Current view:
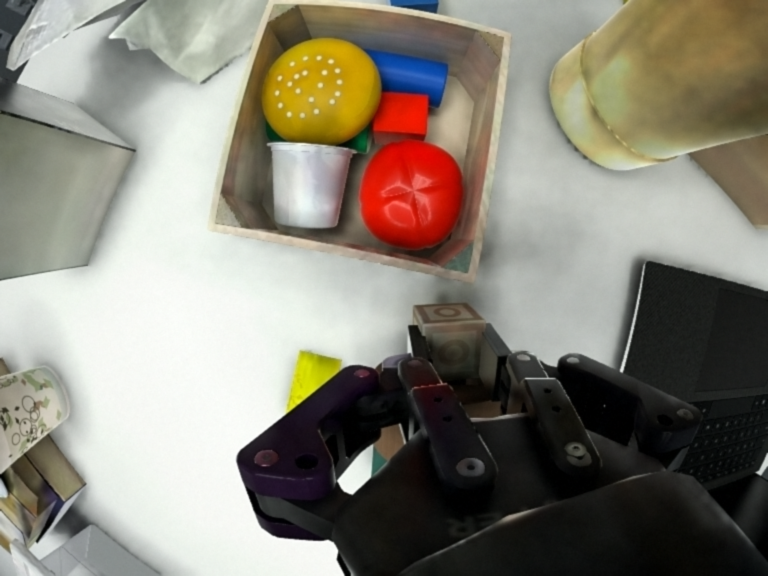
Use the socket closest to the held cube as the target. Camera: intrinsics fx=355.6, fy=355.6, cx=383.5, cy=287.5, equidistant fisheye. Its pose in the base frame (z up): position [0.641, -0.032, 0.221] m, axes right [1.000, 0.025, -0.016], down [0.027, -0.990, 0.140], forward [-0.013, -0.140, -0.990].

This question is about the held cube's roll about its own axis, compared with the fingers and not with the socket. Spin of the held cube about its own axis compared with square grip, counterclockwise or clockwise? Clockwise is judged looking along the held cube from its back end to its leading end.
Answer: counterclockwise
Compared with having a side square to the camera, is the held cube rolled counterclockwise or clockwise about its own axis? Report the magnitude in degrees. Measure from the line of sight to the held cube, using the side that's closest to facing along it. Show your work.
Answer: Across its leading end, its midline runs from (416,369) to (472,364)
Square to the camera, that would run from (416,365) to (474,368)
So it's rolled about 15° counterclockwise
=> counterclockwise, 15°
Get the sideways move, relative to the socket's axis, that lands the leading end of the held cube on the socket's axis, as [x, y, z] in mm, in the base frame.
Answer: [-0.5, 0.0, -0.3]
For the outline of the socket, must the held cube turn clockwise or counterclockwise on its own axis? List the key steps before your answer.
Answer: Across its leading end, its midline runs from (416,369) to (472,364)
Matched to the socket, that would run from (416,367) to (473,366)
So it's rolled about 7° counterclockwise
=> clockwise
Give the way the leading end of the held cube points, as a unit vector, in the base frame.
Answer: [0.05, -0.99, -0.11]
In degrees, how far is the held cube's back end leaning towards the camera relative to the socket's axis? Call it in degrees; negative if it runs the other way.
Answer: +7
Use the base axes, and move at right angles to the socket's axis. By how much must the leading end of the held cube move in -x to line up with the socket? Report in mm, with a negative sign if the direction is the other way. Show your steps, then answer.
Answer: Move right ≈ -0.5 mm, along [0.98, 0.00, 0.17]
Move away from the camera ≈ 0.2 mm, along [0.17, 0.00, -0.98]
x: -0.5 × 0.98 + 0.2 × 0.17 = -0.5 mm
=> +0.5
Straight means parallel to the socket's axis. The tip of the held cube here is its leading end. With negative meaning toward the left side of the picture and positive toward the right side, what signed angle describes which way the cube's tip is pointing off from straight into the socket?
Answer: +2°
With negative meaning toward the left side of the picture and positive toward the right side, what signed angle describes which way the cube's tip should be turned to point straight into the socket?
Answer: -2°
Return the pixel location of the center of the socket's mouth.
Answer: (443,372)
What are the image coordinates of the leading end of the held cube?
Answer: (445,367)
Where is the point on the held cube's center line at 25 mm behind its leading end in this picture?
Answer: (447,320)
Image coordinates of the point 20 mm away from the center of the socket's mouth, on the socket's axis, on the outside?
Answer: (446,334)
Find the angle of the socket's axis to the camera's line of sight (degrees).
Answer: 69°
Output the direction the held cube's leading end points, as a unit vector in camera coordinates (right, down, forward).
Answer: [0.02, 0.97, 0.25]
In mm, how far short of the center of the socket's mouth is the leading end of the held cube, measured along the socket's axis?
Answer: 3.2 mm
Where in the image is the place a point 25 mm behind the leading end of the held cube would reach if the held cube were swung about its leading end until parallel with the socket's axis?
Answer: (448,318)
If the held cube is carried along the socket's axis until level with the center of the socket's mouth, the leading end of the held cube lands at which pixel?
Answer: (444,373)
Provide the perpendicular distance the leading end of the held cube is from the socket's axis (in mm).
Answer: 0.6 mm
